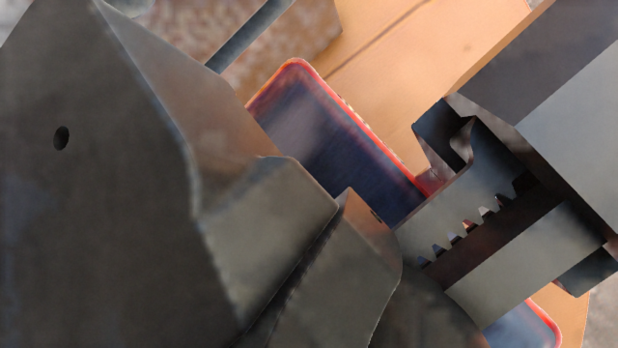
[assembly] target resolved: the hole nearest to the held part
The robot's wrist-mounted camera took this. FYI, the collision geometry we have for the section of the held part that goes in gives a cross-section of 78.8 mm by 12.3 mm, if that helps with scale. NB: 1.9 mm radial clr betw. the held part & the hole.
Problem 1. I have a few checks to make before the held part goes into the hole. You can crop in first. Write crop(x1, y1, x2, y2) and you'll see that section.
crop(140, 0, 370, 230)
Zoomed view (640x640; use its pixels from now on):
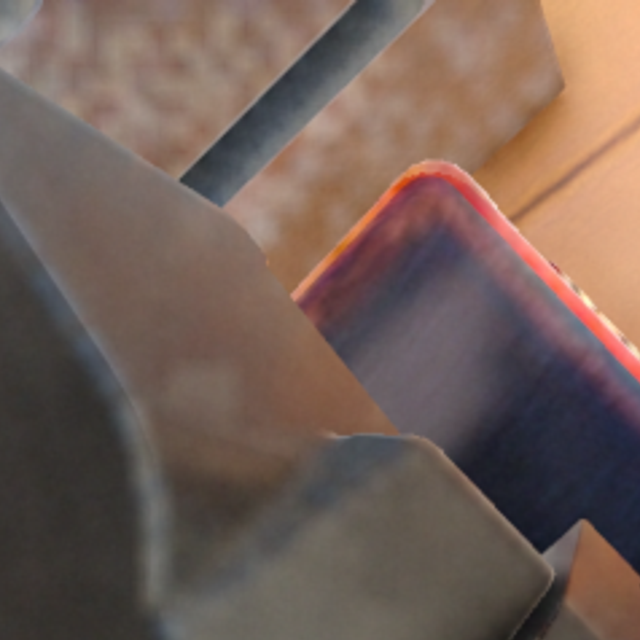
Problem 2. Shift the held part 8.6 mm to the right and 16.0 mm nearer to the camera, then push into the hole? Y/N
No. Tilt the held part's back end 3 degrees to the left and 3 degrees further from the camera, pivoting on its leading end. Then make that move, and guide it straight in.
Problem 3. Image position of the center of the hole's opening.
(237, 158)
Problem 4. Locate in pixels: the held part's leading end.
(290, 303)
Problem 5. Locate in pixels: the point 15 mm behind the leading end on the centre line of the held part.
(341, 361)
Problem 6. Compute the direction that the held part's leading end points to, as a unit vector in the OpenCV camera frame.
[-0.65, -0.74, 0.15]
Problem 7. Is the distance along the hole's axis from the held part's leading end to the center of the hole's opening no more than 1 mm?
No
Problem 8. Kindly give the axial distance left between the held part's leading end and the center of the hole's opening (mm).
19.3 mm
